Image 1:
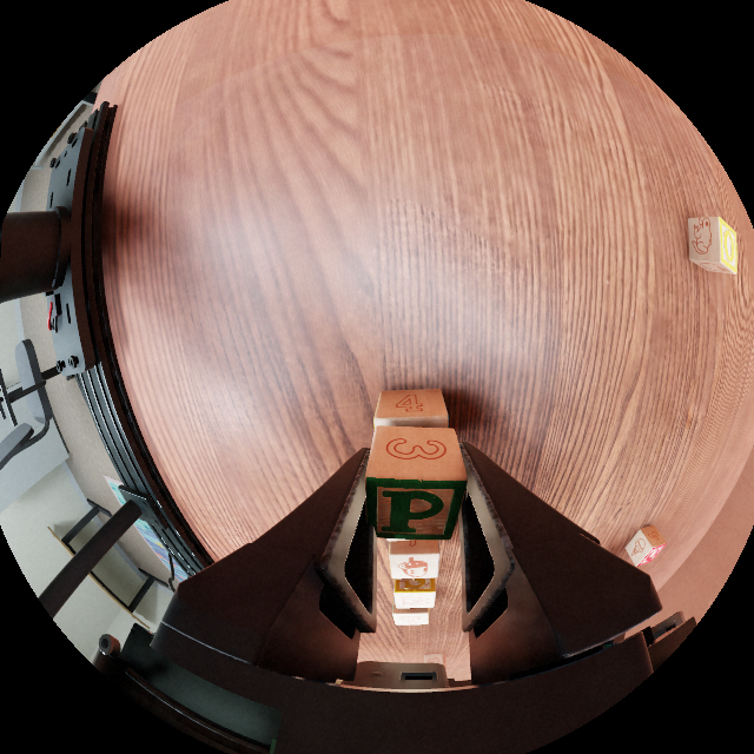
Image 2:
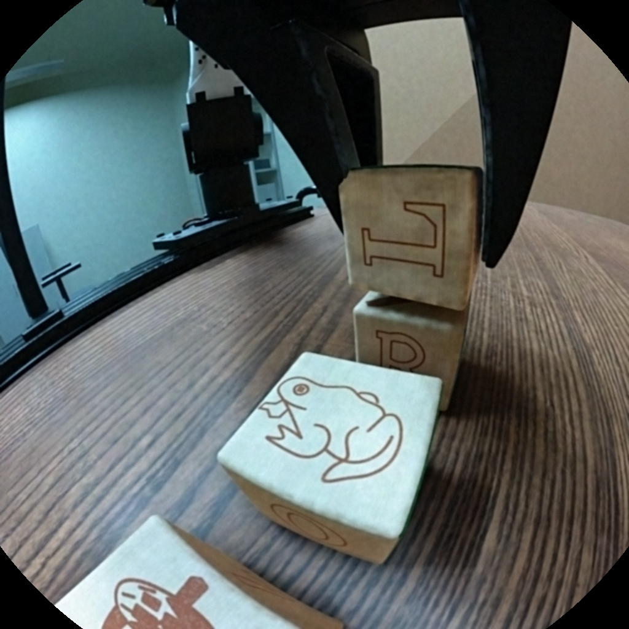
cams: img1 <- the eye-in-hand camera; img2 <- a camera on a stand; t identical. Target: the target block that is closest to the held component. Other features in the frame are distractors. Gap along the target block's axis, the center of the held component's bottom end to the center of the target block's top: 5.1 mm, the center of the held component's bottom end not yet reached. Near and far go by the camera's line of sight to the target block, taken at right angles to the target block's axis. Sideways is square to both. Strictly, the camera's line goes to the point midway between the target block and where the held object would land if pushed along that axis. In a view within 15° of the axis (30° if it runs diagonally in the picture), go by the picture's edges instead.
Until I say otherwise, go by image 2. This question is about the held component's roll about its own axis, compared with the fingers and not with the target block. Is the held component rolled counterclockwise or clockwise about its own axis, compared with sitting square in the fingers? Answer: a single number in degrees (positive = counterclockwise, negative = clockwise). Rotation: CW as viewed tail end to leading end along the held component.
-6.2
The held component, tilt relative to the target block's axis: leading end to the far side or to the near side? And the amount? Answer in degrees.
1.4° to the far side
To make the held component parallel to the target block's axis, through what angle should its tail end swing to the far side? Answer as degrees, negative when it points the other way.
1.4
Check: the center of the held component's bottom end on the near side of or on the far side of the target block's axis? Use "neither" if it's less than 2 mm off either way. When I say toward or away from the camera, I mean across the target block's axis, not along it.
neither
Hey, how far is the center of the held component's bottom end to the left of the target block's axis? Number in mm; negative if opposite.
-0.1
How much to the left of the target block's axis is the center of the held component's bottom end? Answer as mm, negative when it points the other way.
-0.1
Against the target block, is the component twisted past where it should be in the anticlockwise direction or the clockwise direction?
clockwise
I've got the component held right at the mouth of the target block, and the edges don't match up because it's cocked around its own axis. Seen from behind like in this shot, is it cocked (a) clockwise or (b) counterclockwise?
a
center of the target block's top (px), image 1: (412, 449)
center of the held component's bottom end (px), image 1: (412, 457)
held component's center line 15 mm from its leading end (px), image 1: (412, 483)
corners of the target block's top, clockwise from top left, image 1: (372, 418), (449, 415), (446, 475), (378, 477)
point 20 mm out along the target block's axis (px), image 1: (412, 481)
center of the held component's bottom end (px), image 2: (421, 276)
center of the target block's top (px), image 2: (420, 292)
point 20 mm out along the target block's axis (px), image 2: (421, 222)
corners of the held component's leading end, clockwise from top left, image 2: (347, 288), (392, 253), (479, 266), (464, 314)
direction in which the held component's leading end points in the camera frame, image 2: [0.14, 0.85, 0.51]
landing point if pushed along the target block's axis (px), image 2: (420, 292)
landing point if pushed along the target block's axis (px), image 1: (412, 450)
